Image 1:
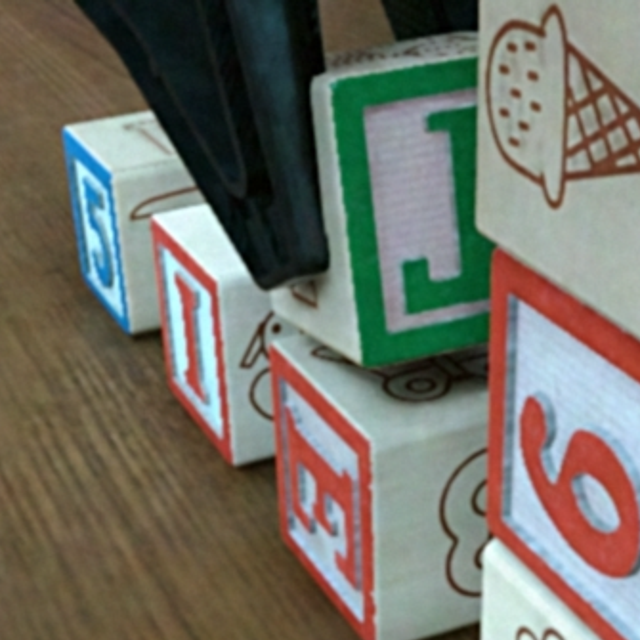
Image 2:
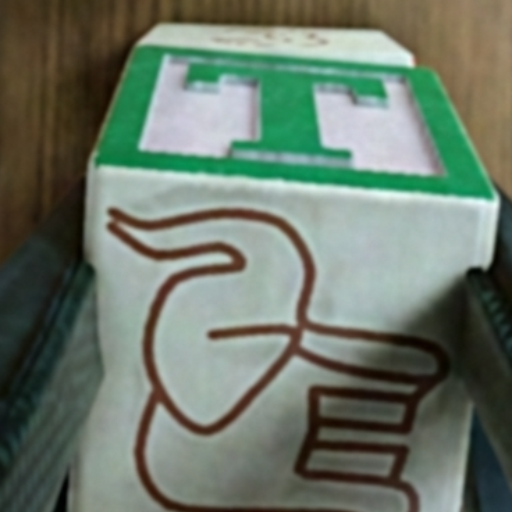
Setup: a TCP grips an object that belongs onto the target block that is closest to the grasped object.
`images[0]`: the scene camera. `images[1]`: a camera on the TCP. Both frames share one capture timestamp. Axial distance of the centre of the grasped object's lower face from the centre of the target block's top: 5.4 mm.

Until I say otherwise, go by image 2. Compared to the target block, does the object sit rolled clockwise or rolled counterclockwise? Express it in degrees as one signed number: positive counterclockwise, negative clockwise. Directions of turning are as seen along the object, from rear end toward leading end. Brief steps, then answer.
Across its leading end, its midline runs from [124, 183] to [419, 209]
Matched to the target block, that would run from [124, 191] to [419, 202]
So it's rolled about 3° clockwise
Final answer: -3
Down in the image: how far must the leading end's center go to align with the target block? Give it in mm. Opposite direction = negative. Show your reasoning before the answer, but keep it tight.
Leading end at [271, 196], target block at [268, 192]
Gap along the axis ≈ 5.4 mm
Pushed straight on, it lands at [270, 184]
Its miss has a component of 8.1 px up in the image
Scale that way ≈ 9.64 px/mm
Offset = 8.1 / 9.64 = 0.8 mm
Final answer: 0.8
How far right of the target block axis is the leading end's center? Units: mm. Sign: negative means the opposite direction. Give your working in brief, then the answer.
Leading end at [271, 196], target block at [268, 192]
Gap along the axis ≈ 5.4 mm
Pushed straight on, it lands at [270, 184]
Its miss has a component of 1.6 px right
Scale that way ≈ 9.58 px/mm
Offset = 1.6 / 9.58 = 0.2 mm
Final answer: 0.2
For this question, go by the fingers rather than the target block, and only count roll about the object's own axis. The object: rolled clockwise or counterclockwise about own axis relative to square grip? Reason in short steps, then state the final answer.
Across its leading end, its midline runs from [124, 183] to [419, 209]
Square in the fingers, that would run from [124, 199] to [419, 194]
So it's rolled about 6° clockwise
Final answer: Clockwise
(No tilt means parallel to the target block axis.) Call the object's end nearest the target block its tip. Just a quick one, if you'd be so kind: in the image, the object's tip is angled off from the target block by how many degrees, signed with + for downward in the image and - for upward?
-11°
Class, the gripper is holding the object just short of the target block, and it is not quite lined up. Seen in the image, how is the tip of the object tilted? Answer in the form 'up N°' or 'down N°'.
up 11°
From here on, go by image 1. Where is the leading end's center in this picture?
[431, 318]
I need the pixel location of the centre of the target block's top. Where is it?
[429, 357]
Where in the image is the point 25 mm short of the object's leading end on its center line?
[410, 96]
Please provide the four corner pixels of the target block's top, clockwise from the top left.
[265, 337], [480, 288], [607, 379], [368, 441]
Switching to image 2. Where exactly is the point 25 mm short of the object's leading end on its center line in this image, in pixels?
[275, 338]
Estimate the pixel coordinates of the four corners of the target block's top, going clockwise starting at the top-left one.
[129, 45], [417, 55], [410, 342], [119, 330]
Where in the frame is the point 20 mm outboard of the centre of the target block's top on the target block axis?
[272, 247]
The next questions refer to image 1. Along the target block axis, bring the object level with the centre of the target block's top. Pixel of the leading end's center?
[431, 360]
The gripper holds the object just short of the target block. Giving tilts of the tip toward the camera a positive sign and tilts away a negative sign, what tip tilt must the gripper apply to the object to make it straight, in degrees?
-10°
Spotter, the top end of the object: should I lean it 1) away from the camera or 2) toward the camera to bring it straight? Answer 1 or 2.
2
